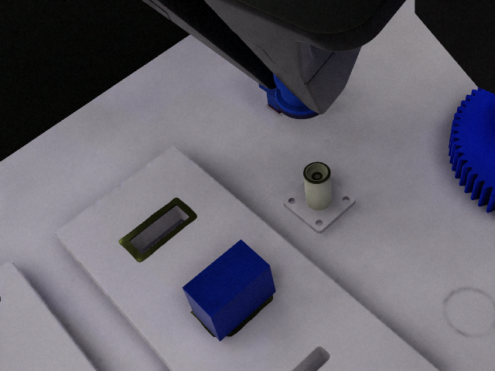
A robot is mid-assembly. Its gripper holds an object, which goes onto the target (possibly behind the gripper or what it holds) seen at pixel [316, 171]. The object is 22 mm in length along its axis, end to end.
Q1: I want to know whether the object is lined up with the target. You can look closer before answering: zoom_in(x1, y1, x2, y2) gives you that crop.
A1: zoom_in(230, 70, 390, 230)
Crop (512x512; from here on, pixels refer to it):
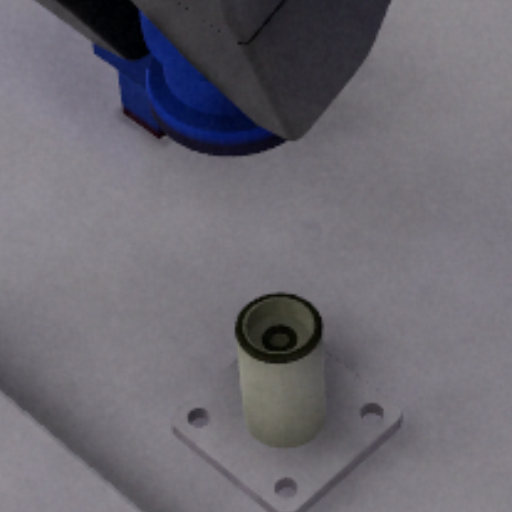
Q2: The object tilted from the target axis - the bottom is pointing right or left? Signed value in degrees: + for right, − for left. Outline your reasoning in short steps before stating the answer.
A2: Bottom at (235, 96)
10 mm back along its center line: (224, 13)
If it were straight, that would be at (227, 9)
The difference has a component of 3.6 px left
At about 12.46 px/mm, that's 3.6 / 12.46 = 0.3 mm
Its rear end leans asin(0.3 / 10) = 2° that way, so its bottom points right
Final answer: 2
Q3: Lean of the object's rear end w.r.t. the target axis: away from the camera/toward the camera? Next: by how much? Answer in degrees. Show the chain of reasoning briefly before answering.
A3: If it were straight, the object would be seen about 44° from end-on
It's seen about 42° from end-on
Its rear end leans 44 - 42 = 2° toward the camera, so its bottom points away from the camera
Final answer: Toward, 2°
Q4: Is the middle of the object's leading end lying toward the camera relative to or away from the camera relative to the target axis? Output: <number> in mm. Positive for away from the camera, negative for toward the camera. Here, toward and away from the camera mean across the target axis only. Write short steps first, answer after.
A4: Bottom at (235, 96), target at (278, 325)
Gap along the axis ≈ 30.4 mm
Pushed straight on, it lands at (255, 318)
Its miss has a component of 8.3 px away from the camera
Scale that way ≈ 8.17 px/mm
Offset = 8.3 / 8.17 = 1.0 mm
Final answer: 1.0
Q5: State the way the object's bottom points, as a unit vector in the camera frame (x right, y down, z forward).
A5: [0.16, 0.56, 0.81]
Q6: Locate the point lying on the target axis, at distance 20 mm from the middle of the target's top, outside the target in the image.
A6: (267, 186)
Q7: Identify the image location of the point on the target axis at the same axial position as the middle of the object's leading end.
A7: (261, 103)
